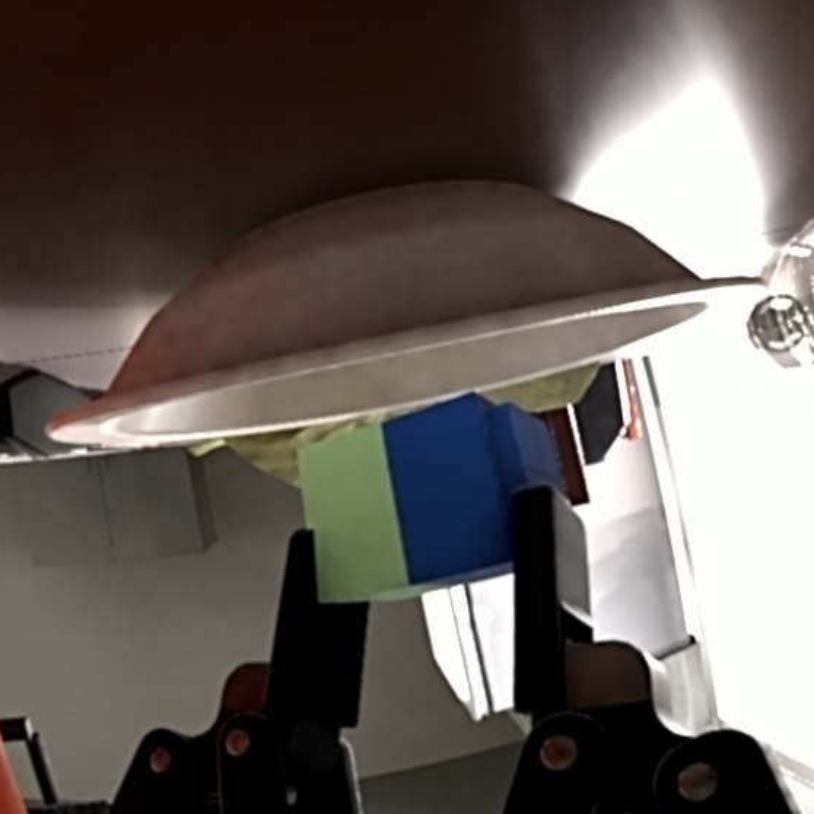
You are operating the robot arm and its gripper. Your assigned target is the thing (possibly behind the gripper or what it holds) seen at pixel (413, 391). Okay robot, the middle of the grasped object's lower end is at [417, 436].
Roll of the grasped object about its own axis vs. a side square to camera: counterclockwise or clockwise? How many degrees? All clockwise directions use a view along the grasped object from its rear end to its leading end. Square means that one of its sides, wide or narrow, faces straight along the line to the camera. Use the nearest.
24° counterclockwise
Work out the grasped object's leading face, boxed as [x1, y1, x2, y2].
[296, 389, 527, 471]
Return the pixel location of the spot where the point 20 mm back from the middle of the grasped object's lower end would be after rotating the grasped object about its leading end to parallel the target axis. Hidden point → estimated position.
[436, 529]
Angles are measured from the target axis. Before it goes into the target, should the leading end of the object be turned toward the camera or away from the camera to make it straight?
toward
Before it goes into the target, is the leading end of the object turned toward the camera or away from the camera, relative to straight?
away
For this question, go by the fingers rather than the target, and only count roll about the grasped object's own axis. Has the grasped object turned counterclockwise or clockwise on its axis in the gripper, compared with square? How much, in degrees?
2° clockwise
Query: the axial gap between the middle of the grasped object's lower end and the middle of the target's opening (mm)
8.9
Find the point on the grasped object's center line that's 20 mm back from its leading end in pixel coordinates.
[435, 530]
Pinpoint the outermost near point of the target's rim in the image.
[408, 357]
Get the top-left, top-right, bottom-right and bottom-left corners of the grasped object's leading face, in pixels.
[296, 448], [473, 389], [527, 422], [374, 471]
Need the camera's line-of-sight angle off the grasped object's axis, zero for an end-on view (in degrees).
74
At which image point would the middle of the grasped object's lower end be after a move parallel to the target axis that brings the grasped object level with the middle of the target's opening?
[408, 394]
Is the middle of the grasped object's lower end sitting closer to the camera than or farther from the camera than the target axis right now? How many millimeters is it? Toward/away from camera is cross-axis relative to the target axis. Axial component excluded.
Hard to tell from this view: somewhere between 0.0 mm and 20.0 mm farther. A closer look or another angle would help.
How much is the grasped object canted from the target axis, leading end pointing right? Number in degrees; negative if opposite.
+1
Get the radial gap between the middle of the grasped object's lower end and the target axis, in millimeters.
7.0
